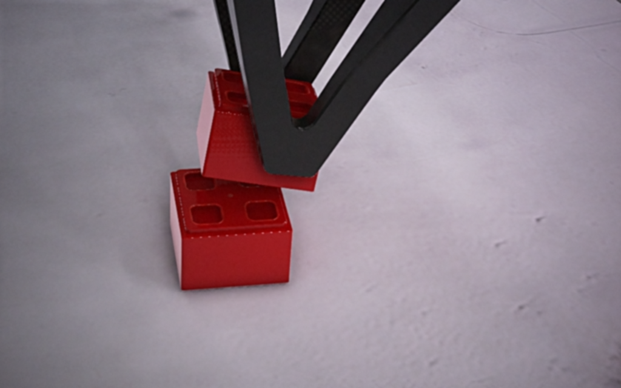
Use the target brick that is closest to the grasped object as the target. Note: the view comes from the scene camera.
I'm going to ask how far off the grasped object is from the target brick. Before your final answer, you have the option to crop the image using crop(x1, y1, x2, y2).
crop(100, 10, 350, 260)
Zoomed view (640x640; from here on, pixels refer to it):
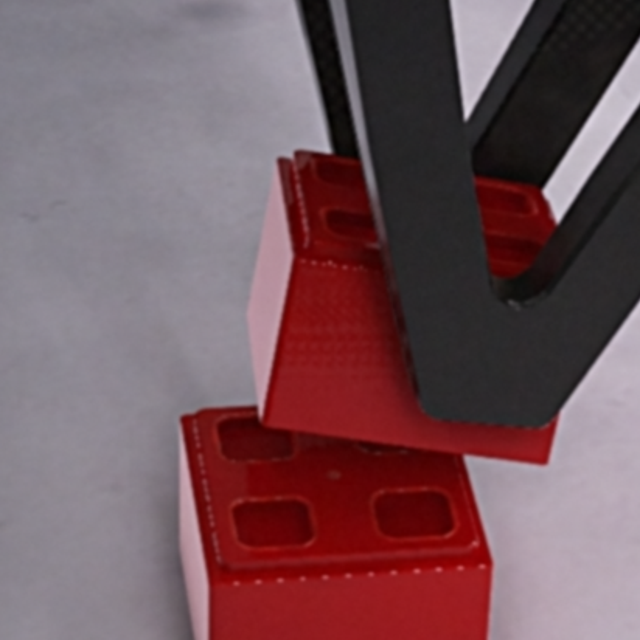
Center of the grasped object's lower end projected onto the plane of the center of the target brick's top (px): (389, 465)
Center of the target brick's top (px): (333, 474)
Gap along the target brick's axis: 10.6 mm
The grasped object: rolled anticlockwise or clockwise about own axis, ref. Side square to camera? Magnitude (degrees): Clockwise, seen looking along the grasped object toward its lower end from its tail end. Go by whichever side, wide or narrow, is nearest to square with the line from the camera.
Anticlockwise, 10 deg
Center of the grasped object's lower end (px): (393, 388)
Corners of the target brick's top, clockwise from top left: (191, 406), (439, 391), (482, 545), (219, 563)
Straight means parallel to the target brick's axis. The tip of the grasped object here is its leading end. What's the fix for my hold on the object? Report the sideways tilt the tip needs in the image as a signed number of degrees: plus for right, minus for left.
9°
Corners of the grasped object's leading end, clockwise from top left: (246, 313), (514, 353), (549, 467), (260, 426)
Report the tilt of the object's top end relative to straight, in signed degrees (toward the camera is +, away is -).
-13°
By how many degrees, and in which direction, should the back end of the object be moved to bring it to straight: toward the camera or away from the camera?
13°, toward the camera
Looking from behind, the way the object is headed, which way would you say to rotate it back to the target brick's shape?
Counterclockwise.
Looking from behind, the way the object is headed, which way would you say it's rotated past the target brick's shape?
Clockwise.
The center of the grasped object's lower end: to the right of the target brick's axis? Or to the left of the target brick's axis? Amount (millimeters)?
Right, 6.2 mm
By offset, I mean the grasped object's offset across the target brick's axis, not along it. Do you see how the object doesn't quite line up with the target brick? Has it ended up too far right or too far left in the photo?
It's ended up too far right.
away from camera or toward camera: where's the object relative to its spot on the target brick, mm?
away from camera, 2.0 mm
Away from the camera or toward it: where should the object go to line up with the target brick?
Toward it
